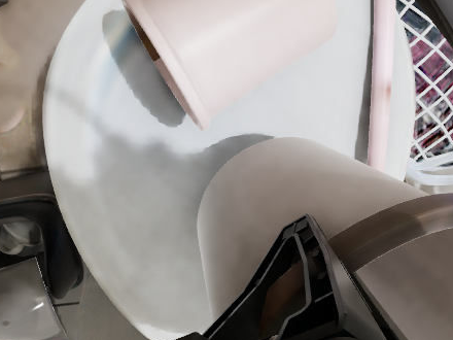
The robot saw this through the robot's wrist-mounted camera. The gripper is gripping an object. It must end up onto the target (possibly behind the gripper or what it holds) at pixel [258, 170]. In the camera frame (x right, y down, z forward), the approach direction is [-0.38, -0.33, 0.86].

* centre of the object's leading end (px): (280, 217)
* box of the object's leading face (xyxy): [196, 136, 353, 285]
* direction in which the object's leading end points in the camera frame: [-0.37, -0.35, 0.86]
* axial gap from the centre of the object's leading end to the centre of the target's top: 55.3 mm
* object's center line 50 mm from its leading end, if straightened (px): (305, 248)
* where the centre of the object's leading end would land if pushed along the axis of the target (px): (259, 190)
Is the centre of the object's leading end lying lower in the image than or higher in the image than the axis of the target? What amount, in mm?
lower, 20.1 mm
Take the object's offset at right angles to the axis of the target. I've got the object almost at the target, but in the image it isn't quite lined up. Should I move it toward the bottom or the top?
top
